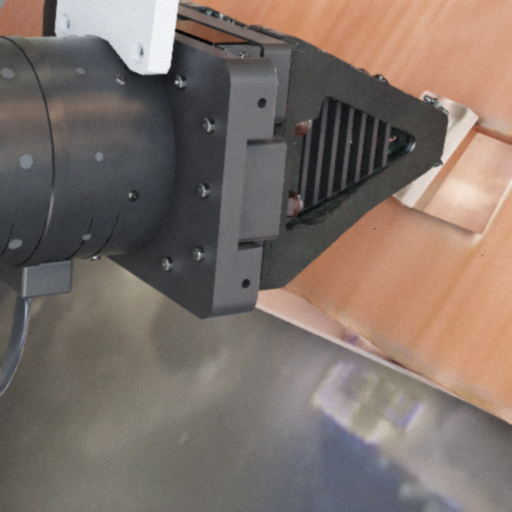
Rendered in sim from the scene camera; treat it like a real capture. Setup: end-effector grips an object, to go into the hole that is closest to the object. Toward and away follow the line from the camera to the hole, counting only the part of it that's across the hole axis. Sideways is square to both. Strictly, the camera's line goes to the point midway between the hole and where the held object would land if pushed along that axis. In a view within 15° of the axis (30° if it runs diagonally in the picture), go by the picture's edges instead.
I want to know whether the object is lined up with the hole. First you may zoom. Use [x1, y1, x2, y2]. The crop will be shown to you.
[262, 20, 512, 270]
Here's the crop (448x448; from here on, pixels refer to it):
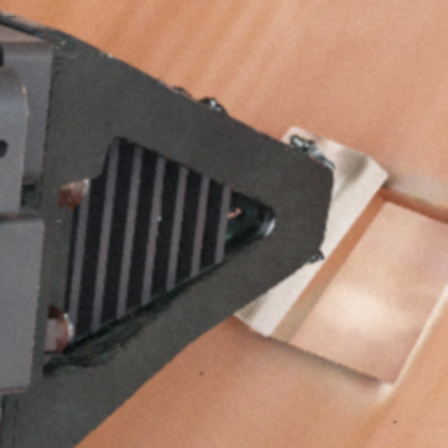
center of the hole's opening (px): (366, 274)
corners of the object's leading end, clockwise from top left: (314, 134), (391, 175), (269, 339), (197, 292)
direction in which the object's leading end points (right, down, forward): [0.65, 0.45, 0.61]
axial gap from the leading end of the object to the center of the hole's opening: 3.2 mm

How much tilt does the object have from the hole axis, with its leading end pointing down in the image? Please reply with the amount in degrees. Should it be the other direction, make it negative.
+2

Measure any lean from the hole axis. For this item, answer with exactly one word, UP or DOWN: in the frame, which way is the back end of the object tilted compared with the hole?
UP

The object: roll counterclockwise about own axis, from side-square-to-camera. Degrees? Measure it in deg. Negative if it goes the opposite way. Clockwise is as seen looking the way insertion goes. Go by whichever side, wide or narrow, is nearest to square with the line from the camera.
+6

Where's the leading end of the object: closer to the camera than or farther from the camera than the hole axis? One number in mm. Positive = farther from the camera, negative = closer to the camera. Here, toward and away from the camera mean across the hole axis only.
+17.4

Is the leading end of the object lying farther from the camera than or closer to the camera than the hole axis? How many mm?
17.4 mm farther
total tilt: 2 deg
